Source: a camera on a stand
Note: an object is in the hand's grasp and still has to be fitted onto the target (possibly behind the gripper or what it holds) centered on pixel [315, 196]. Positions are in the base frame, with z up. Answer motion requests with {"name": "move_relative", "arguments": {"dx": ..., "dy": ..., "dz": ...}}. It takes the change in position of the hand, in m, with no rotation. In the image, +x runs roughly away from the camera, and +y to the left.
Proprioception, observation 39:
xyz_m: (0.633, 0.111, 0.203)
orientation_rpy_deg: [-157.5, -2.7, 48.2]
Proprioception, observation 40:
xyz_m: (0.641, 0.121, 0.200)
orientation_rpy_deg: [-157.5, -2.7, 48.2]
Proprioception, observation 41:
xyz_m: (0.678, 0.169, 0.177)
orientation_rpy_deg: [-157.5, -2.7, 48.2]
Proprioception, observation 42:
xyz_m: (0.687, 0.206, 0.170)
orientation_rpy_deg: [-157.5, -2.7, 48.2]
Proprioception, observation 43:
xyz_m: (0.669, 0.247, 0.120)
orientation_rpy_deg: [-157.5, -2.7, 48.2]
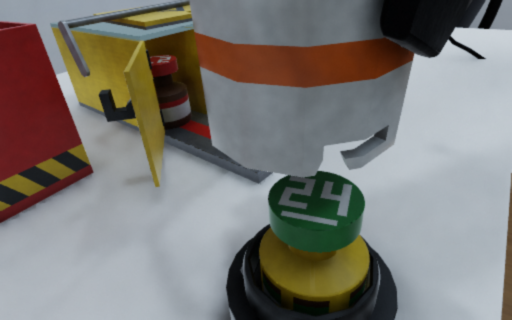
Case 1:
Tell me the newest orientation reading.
[-157.5, -2.7, 48.2]
